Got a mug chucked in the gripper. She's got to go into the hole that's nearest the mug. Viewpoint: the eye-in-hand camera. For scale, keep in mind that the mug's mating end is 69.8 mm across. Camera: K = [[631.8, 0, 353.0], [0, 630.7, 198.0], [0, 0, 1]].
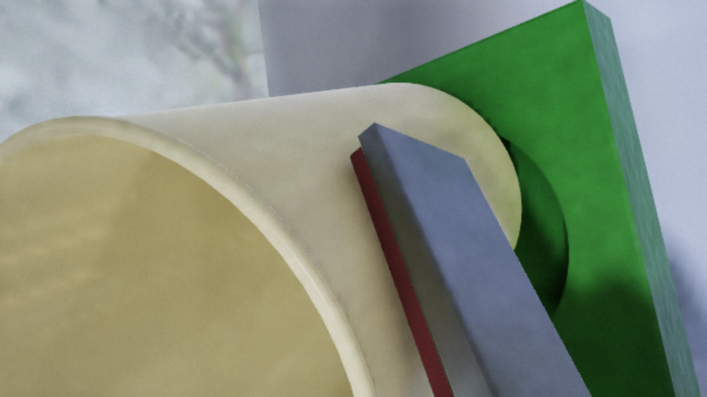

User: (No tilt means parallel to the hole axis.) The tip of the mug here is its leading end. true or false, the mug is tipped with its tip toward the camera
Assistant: false
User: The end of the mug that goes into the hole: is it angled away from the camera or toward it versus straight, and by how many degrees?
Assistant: Away from the camera, 9°
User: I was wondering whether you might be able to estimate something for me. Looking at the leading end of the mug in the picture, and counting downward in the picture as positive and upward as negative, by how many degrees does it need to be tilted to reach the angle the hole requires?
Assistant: +16°
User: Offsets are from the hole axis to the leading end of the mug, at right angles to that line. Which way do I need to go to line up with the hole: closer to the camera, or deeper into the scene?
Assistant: Closer to the camera.
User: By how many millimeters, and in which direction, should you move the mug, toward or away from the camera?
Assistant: 7.4 mm toward the camera
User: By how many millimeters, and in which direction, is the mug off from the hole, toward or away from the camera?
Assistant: 7.4 mm away from the camera
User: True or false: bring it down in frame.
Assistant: True
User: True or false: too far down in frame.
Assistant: False
